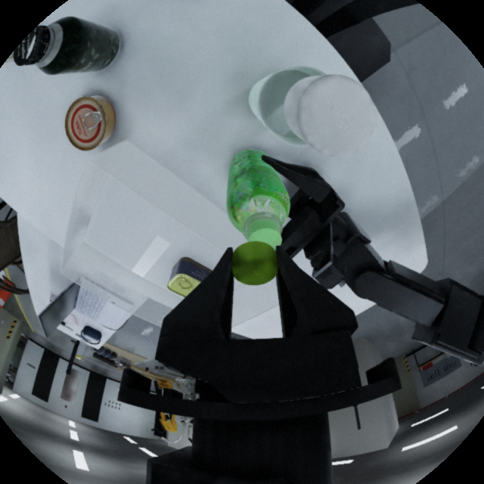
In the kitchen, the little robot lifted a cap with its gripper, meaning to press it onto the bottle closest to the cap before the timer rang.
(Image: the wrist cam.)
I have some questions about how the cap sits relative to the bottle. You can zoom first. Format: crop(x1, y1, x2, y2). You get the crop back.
crop(210, 200, 310, 300)
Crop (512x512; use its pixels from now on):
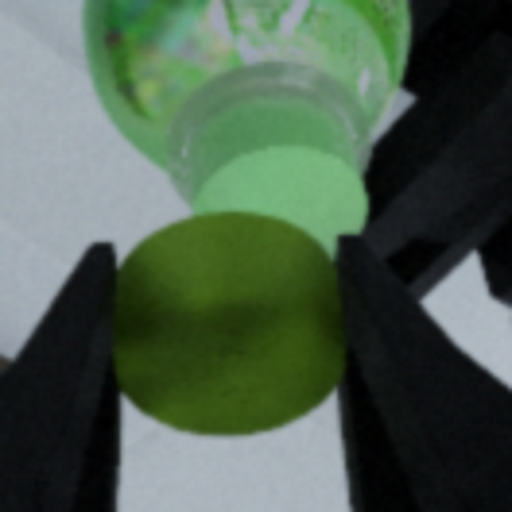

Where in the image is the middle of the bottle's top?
[280, 216]

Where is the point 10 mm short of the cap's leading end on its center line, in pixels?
[230, 351]

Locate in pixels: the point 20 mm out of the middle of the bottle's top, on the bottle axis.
[296, 316]

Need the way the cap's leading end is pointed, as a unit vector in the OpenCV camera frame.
[-0.01, -0.67, 0.74]

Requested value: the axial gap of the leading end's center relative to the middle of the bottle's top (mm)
15.4 mm

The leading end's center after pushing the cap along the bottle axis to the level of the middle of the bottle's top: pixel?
[219, 219]

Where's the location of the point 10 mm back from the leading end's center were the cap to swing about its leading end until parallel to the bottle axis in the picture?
[231, 350]

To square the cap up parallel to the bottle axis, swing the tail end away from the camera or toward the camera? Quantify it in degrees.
Toward, 1°

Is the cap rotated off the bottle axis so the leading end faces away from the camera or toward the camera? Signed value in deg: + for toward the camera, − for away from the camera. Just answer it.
+1
